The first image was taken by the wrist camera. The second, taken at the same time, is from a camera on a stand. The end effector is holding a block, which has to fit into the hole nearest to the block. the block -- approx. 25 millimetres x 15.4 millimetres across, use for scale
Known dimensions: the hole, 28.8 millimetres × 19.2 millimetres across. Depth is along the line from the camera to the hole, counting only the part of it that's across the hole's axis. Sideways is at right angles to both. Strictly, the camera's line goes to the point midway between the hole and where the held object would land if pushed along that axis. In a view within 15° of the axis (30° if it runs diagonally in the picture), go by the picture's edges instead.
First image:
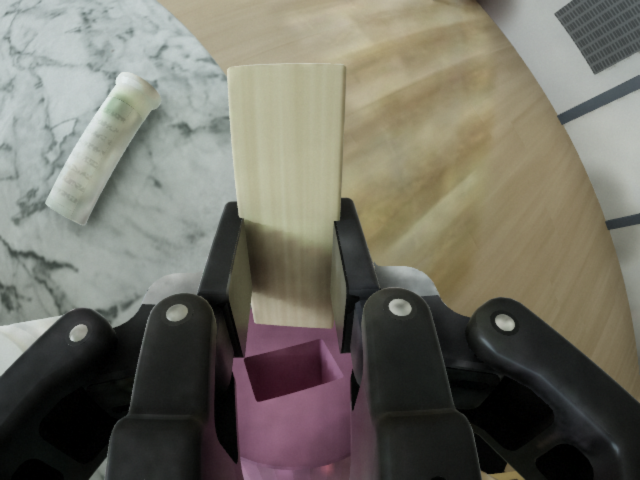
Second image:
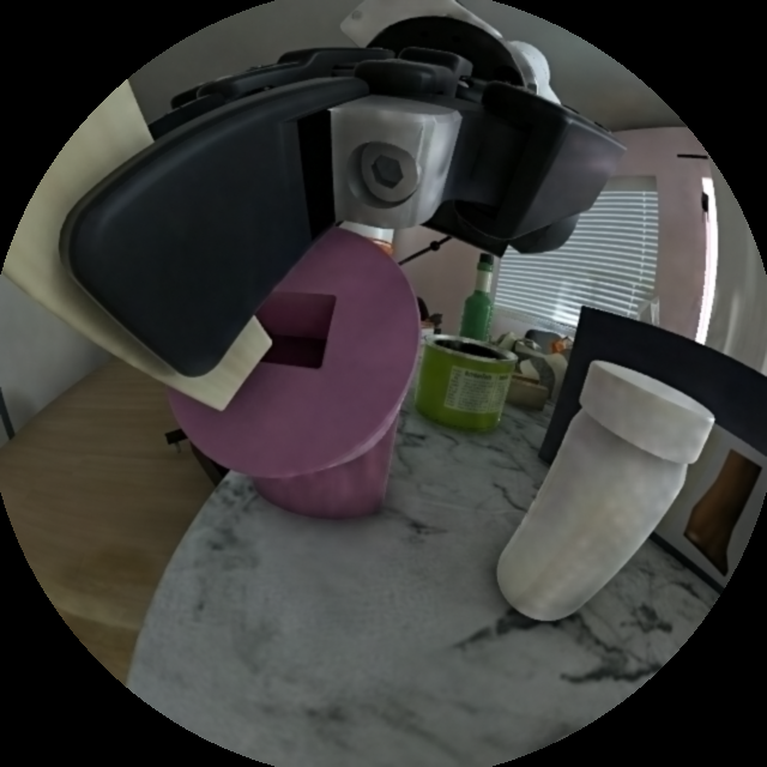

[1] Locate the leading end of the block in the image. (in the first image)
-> x=295, y=310
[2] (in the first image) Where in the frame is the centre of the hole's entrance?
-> x=291, y=368
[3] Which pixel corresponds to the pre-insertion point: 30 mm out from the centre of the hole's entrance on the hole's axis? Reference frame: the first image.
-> x=286, y=297
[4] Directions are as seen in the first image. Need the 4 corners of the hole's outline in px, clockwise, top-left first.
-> x=243, y=358, x=321, y=338, x=344, y=377, x=256, y=402
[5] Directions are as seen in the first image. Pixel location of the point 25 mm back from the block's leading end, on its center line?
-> x=293, y=246
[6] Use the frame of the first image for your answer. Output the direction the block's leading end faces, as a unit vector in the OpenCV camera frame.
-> [-0.02, 0.85, 0.53]
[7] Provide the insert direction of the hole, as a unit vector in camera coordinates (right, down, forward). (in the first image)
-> [-0.01, 0.88, 0.47]
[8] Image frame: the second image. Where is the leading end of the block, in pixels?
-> x=208, y=344
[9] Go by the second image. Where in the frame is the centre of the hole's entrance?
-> x=273, y=325
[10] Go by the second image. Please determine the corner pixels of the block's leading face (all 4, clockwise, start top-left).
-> x=201, y=292, x=275, y=343, x=223, y=413, x=157, y=347
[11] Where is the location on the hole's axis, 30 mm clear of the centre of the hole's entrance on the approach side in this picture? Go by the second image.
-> x=213, y=243
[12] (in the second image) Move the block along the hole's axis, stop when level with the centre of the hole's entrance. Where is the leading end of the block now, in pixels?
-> x=240, y=367
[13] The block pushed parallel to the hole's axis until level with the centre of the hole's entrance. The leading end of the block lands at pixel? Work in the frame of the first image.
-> x=297, y=340
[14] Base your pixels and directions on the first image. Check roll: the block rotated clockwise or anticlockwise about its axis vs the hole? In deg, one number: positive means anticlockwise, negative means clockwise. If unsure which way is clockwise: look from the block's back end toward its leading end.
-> -25
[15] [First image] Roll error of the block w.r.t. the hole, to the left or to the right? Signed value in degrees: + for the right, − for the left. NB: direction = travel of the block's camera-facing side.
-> -25
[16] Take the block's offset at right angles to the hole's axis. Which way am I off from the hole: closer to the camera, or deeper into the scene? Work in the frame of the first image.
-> Deeper into the scene.
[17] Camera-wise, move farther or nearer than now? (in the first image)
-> Nearer
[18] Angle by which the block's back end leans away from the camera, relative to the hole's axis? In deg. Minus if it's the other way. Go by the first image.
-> -4
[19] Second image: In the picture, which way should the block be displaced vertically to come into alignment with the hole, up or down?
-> Up
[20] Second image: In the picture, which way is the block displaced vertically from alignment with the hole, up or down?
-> Down
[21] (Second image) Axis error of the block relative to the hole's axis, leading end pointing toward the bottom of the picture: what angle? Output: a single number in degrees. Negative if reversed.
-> 4
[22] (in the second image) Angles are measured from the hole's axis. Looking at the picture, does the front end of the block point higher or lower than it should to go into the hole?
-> lower
